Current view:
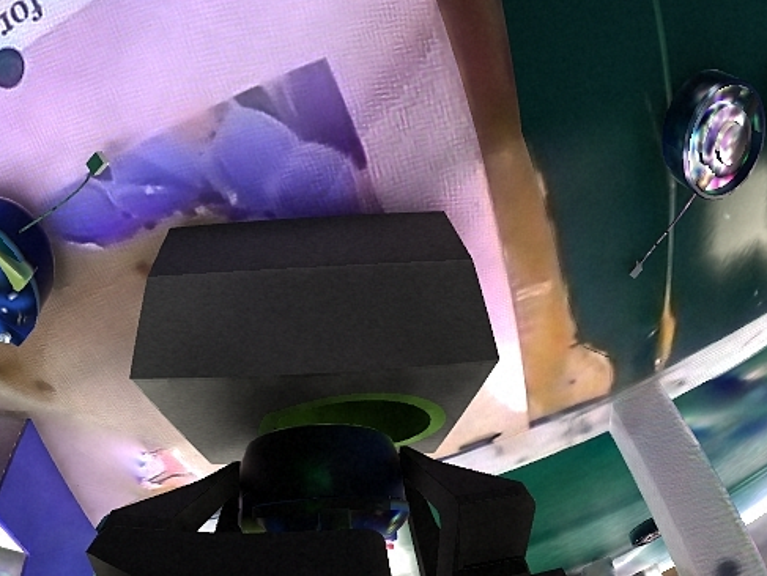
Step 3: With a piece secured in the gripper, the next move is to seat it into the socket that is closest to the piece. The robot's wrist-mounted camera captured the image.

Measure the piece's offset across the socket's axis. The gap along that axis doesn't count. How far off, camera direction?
7.7 mm too close to the camera.
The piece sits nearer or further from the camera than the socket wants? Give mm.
Nearer, 7.7 mm.
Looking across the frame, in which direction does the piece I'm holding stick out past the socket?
To the left.
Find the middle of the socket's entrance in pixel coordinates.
(352, 429)
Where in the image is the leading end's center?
(319, 443)
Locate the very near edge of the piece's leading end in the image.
(315, 421)
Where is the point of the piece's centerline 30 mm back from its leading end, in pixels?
(323, 518)
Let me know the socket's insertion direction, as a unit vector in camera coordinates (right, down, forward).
[-0.06, -0.82, 0.57]
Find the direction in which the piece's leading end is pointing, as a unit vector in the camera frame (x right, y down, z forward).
[-0.06, -0.83, 0.56]
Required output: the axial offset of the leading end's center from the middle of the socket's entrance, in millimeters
7.3 mm
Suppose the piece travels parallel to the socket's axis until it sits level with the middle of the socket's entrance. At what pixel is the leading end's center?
(318, 426)
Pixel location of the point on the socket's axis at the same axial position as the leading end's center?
(354, 446)
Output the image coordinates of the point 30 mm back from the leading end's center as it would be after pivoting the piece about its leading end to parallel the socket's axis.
(323, 518)
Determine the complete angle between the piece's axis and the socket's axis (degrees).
0.5°
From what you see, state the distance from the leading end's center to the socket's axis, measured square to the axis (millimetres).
15.7 mm
